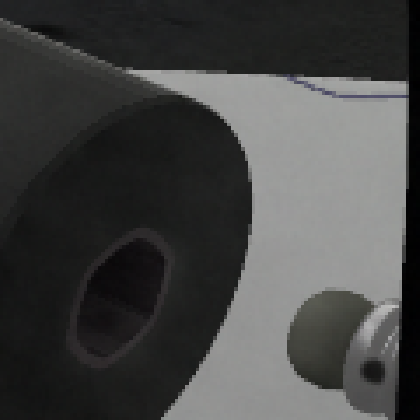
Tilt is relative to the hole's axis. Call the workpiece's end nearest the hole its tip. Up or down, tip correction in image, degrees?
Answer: Up 4.1°
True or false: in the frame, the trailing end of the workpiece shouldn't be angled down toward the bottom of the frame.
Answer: False
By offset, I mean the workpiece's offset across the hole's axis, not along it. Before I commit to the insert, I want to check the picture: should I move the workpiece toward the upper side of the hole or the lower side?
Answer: Move it toward the lower side in the picture.
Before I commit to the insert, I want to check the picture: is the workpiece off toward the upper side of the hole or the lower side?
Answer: It's off toward the upper side in the picture.
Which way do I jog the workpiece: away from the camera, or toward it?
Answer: away
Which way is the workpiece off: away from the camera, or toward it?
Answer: toward
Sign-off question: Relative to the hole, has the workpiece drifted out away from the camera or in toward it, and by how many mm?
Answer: In toward the camera, 2 mm
